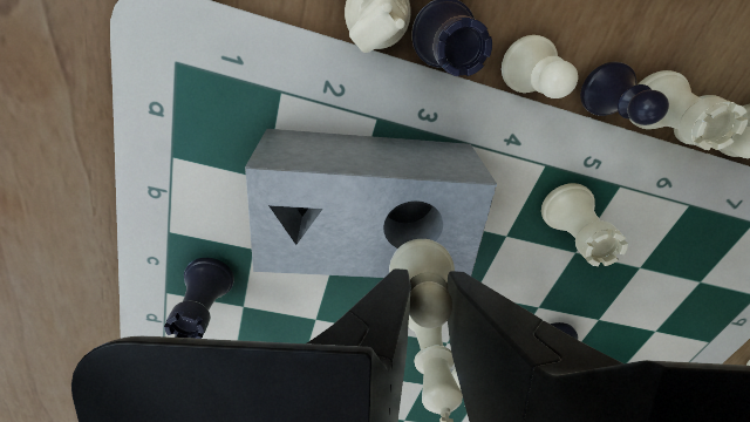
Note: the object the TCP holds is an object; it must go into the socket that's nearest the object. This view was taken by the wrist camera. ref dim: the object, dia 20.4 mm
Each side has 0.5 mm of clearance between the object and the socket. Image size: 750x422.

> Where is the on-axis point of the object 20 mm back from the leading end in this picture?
x=427, y=293
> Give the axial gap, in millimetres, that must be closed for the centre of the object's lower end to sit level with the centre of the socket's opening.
18.7 mm
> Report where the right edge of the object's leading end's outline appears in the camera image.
x=452, y=261
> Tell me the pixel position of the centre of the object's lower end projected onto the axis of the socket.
x=420, y=259
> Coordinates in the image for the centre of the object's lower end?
x=421, y=268
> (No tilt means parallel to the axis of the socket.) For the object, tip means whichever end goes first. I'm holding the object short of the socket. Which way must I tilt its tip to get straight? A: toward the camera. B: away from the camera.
A
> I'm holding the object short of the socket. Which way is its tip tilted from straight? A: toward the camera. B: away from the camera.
B
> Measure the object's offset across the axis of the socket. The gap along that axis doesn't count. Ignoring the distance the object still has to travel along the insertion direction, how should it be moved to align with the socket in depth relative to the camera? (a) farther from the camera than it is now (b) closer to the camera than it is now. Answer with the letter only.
b
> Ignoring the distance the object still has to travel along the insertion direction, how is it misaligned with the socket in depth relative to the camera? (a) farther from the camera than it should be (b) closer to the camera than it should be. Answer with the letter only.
a
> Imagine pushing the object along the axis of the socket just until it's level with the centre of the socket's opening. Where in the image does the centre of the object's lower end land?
x=413, y=235
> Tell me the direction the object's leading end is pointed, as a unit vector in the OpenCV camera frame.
[0.03, -0.21, 0.98]
